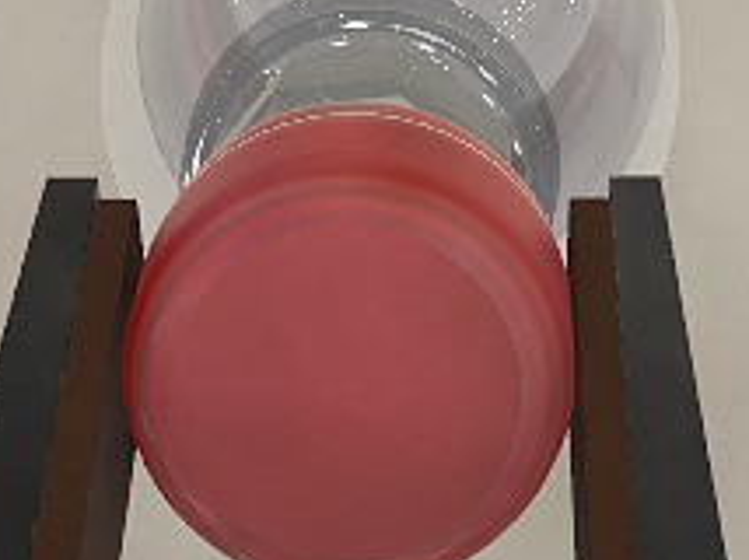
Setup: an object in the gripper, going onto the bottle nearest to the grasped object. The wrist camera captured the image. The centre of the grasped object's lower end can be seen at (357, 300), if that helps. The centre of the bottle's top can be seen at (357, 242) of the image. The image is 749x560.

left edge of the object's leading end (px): (153, 261)
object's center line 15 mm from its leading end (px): (348, 376)
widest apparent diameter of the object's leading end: 415 px
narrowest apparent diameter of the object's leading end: 397 px
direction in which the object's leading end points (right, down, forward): [0.00, -0.14, 0.99]
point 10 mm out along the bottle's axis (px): (350, 276)
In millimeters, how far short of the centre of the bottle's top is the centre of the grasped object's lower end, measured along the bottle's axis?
Unclear when looking along the axis: probably 0 to 16 mm. A look from the side would help.
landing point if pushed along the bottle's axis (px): (360, 284)
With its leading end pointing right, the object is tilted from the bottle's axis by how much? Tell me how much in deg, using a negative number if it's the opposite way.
-1.4
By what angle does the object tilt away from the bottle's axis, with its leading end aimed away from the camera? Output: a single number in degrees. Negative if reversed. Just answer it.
-4.0
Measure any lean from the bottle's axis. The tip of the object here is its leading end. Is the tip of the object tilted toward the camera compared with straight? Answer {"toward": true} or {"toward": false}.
{"toward": true}
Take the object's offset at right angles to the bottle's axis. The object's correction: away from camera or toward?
Toward the camera.
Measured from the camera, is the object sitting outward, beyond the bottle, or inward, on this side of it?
Outward
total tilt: 4.2 deg
